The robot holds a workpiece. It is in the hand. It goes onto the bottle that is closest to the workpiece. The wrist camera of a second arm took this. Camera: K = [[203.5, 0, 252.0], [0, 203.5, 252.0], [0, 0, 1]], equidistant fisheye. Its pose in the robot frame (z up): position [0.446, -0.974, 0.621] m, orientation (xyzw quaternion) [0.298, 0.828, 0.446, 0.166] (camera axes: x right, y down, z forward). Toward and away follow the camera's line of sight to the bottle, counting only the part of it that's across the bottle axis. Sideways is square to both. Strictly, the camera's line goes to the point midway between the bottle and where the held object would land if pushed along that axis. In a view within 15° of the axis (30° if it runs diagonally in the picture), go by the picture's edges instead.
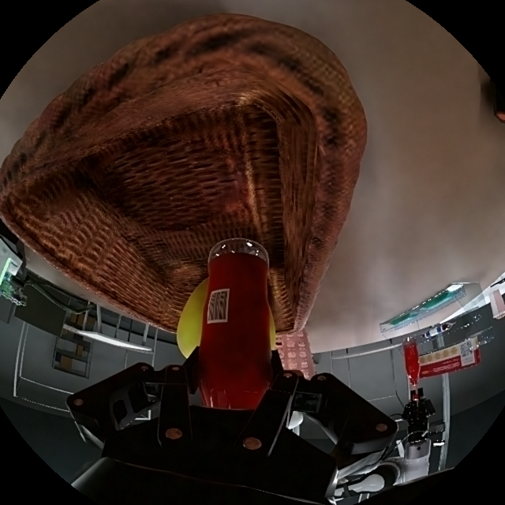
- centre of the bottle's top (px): (414, 389)
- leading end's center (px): (416, 394)
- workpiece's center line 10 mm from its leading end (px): (416, 397)
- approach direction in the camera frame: [0.01, -0.84, 0.55]
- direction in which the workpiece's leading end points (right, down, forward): [0.22, -0.72, 0.66]
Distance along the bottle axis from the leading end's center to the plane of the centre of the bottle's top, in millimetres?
Can't tell exactly from this far: about 0 to 79 mm. A closer look would help.
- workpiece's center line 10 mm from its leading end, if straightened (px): (416, 396)
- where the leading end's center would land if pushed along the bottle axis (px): (416, 389)
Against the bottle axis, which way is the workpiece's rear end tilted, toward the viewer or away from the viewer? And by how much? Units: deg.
Unclear from this view: probably between 38° toward and 8° toward. I'd look again from closer, or from another side.
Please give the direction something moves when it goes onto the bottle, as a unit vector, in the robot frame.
[0.00, 0.00, -1.00]
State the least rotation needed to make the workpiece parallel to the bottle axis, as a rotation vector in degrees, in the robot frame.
[-15, -3, 0]
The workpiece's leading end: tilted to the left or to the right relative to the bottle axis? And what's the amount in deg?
Unclear from this view: somewhere between 15° left and 16° right. A closer look or another angle would help.
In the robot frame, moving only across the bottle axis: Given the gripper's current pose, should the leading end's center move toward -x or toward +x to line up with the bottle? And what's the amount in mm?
Unclear from this view: probably between 1.0 mm +x and 16.0 mm +x. A closer look or another angle would help.
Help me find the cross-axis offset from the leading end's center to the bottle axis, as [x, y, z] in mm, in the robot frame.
[6.6, 6.5, 0.0]
